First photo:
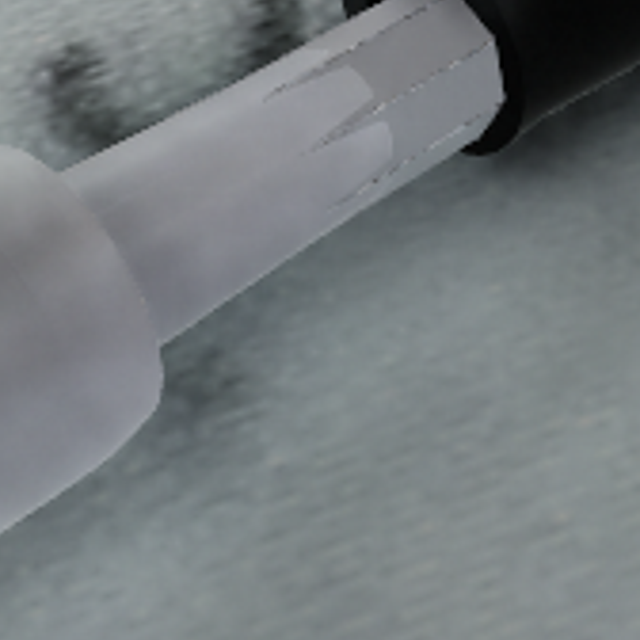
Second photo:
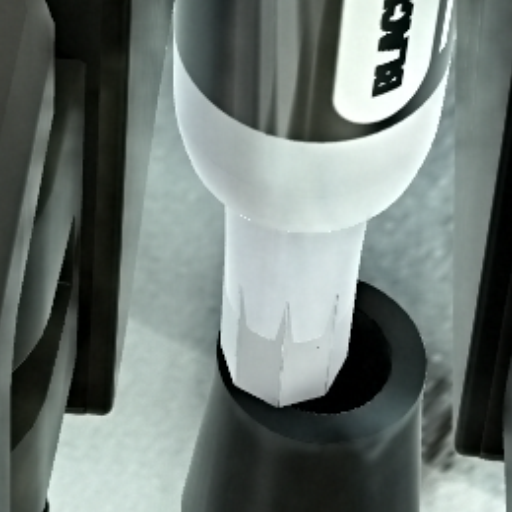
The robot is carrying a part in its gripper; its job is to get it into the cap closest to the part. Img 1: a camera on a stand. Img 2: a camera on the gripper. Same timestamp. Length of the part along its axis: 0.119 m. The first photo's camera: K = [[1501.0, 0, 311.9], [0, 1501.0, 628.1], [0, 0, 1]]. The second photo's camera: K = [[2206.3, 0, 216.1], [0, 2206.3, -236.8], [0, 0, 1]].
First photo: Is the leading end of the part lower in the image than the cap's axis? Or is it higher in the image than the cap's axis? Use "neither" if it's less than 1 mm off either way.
Lower

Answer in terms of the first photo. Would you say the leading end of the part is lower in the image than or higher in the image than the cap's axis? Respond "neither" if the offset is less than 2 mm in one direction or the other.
neither

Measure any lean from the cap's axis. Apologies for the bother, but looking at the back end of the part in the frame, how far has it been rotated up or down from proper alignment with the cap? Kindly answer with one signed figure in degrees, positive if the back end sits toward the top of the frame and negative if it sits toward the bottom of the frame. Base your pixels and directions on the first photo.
+5°

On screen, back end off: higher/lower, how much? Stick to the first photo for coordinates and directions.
Higher, 5°

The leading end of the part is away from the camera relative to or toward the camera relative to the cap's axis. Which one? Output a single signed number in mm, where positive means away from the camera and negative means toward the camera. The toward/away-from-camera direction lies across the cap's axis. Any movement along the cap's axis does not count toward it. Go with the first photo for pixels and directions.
-2.5

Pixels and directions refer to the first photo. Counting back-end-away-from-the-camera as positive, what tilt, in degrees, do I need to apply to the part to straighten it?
7 degrees

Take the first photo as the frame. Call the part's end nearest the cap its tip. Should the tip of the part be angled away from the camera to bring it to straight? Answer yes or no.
no
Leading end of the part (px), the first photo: (445, 62)
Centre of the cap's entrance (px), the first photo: (427, 41)
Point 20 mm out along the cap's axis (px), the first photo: (171, 234)
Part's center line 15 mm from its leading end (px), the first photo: (251, 177)
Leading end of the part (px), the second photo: (283, 348)
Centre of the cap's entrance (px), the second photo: (321, 353)
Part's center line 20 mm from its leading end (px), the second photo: (297, 195)
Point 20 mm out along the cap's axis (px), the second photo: (345, 164)
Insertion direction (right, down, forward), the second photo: [-0.05, 0.80, 0.60]
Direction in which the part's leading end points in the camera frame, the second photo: [-0.02, 0.69, 0.72]
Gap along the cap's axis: 1.4 mm
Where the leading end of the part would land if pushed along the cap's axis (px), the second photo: (282, 360)
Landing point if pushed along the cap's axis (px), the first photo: (462, 50)

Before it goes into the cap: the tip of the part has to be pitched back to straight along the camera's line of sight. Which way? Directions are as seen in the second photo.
Toward the lens
